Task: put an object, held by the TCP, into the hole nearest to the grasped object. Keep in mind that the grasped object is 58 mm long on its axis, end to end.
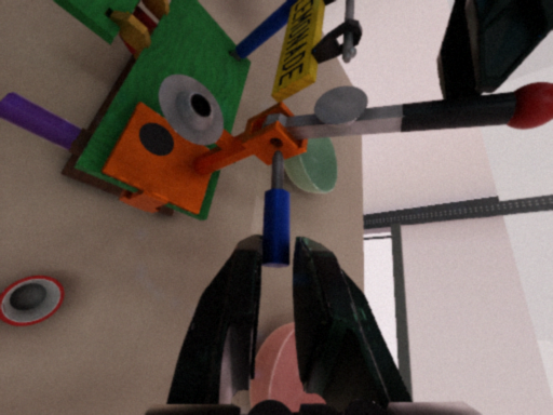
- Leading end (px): x=278, y=152
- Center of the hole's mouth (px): x=275, y=142
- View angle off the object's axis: 54°
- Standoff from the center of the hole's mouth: 5.2 mm
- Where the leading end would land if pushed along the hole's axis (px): x=279, y=144
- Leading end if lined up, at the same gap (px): x=274, y=150

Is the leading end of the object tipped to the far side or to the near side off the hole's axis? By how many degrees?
0°

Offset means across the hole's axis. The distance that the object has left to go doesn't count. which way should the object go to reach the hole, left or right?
left

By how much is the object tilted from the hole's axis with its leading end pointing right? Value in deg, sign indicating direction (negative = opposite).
-8

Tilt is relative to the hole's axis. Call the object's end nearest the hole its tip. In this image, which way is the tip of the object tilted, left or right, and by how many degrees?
Left, 8 degrees
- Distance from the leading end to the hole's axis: 2.2 mm
